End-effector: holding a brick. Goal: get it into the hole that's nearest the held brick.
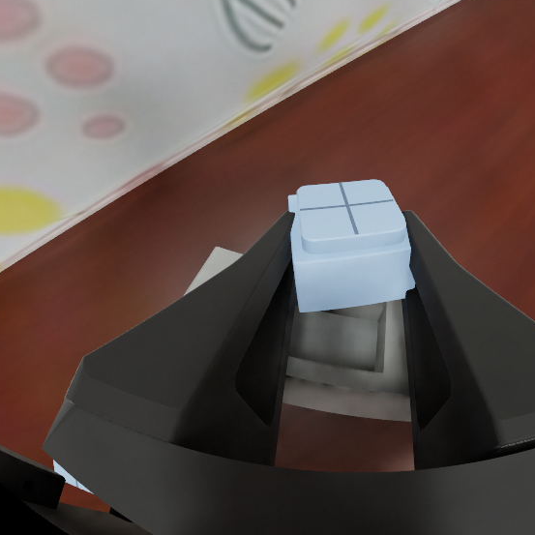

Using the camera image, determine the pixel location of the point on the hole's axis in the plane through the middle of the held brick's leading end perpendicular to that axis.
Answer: (346, 284)

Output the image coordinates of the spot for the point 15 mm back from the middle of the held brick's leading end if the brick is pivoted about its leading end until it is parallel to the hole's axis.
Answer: (356, 232)

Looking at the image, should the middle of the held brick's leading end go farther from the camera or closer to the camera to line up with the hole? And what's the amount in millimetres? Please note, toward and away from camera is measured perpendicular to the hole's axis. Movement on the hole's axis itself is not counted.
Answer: 7 mm closer

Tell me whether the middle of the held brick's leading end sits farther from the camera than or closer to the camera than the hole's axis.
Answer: Farther

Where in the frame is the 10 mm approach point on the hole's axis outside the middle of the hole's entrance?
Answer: (340, 306)

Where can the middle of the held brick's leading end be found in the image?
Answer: (347, 268)

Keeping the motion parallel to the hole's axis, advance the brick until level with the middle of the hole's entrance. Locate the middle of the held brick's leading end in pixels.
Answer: (337, 309)

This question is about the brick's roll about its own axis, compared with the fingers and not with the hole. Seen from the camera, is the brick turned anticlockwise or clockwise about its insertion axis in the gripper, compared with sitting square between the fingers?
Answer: Anticlockwise

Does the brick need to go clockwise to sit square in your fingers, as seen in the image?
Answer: Yes

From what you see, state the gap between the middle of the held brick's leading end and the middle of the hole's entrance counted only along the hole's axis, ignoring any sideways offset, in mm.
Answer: 21

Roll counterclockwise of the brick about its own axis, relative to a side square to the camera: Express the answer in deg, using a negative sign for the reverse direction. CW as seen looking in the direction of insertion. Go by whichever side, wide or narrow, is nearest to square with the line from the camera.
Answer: 10

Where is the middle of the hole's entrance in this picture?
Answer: (336, 324)

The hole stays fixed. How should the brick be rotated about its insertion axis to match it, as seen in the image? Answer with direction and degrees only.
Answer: clockwise 17 degrees

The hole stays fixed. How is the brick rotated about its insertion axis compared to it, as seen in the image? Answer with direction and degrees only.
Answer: counterclockwise 17 degrees

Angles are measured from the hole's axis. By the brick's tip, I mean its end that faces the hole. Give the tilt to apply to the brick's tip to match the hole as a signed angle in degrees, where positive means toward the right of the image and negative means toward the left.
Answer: -10°

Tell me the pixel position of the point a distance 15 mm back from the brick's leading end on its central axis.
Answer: (347, 231)
